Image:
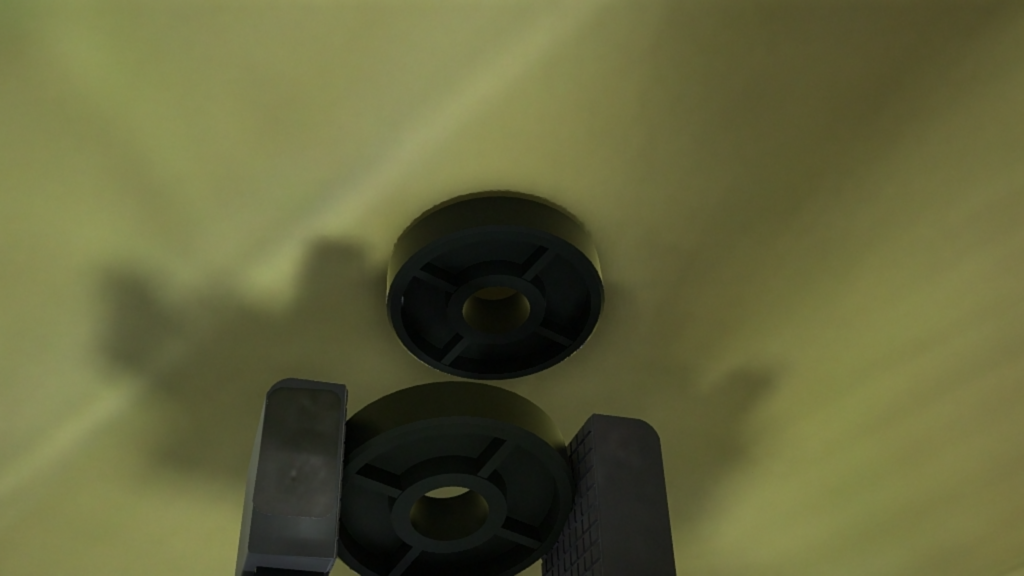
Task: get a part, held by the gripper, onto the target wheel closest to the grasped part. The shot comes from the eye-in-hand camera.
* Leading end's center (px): (445,471)
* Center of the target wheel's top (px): (496,310)
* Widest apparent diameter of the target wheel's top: 219 px
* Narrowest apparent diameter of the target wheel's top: 154 px
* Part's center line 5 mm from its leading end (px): (448,506)
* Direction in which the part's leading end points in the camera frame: [-0.12, -0.59, 0.80]
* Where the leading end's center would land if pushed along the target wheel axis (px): (442,325)

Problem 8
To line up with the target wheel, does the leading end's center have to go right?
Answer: Yes

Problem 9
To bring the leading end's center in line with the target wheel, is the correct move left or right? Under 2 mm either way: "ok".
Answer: Right

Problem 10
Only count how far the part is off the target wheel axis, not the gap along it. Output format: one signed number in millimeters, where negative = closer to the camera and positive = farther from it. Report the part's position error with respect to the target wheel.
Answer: 2.2

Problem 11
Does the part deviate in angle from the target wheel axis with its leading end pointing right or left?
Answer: Left

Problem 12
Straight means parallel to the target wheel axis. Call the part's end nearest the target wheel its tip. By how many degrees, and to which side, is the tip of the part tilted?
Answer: 4° to the left

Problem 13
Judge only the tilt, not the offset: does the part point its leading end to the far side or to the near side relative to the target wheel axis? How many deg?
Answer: Far side, 7 degrees
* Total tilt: 8 degrees
